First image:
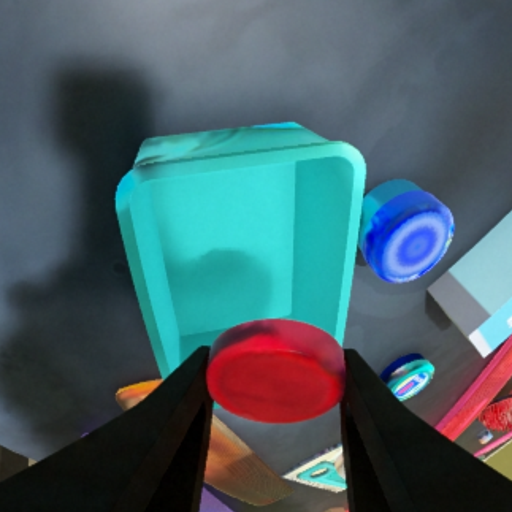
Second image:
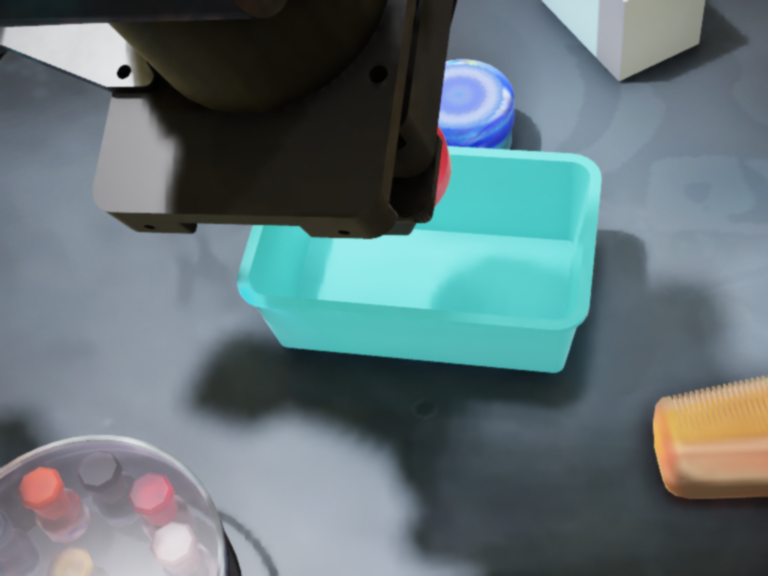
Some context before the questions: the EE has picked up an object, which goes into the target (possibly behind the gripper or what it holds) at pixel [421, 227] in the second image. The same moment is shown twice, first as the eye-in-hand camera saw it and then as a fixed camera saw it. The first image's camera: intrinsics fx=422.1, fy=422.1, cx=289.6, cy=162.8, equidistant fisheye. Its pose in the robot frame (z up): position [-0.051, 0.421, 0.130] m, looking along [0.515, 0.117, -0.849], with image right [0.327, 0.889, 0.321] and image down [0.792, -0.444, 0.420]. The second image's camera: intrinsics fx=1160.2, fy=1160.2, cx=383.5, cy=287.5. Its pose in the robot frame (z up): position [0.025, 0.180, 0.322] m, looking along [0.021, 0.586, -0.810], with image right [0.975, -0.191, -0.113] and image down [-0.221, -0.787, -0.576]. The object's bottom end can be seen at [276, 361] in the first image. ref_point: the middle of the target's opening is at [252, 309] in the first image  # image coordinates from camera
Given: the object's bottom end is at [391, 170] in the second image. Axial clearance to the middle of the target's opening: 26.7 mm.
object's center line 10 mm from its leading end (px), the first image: [275, 392]
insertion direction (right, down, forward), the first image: [-0.32, -0.42, 0.85]
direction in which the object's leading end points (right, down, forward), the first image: [0.00, -0.44, 0.90]
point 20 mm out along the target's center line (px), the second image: [415, 185]
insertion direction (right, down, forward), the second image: [0.11, 0.58, 0.81]
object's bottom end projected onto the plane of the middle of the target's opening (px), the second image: [401, 226]
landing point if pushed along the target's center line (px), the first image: [250, 296]

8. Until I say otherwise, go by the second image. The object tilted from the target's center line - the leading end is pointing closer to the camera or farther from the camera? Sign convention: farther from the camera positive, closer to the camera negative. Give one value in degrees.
18

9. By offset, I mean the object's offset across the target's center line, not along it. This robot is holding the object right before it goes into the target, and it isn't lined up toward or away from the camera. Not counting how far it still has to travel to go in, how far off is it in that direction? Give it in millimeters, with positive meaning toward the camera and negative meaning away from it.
-1 mm

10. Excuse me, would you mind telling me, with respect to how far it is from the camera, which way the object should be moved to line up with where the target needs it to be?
Nearer the camera

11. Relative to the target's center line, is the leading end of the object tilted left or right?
right

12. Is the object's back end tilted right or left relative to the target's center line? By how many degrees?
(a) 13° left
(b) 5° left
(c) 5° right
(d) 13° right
b

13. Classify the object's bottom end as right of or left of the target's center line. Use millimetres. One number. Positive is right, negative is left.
-6

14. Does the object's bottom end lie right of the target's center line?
no

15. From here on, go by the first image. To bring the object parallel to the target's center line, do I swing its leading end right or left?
left

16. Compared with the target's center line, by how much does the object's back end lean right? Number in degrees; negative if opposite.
-18
